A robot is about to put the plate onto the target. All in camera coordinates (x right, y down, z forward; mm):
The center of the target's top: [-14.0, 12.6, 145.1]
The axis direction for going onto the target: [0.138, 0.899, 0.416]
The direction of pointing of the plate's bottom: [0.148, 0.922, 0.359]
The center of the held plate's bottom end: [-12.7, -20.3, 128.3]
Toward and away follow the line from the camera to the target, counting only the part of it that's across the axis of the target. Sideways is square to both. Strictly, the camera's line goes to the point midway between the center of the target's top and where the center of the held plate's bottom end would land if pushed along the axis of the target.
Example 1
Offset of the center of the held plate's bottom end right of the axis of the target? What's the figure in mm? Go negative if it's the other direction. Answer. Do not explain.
6.1
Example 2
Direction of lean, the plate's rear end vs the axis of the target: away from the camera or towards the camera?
Away
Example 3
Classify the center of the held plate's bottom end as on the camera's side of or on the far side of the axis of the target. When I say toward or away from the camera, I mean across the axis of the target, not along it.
Camera's side
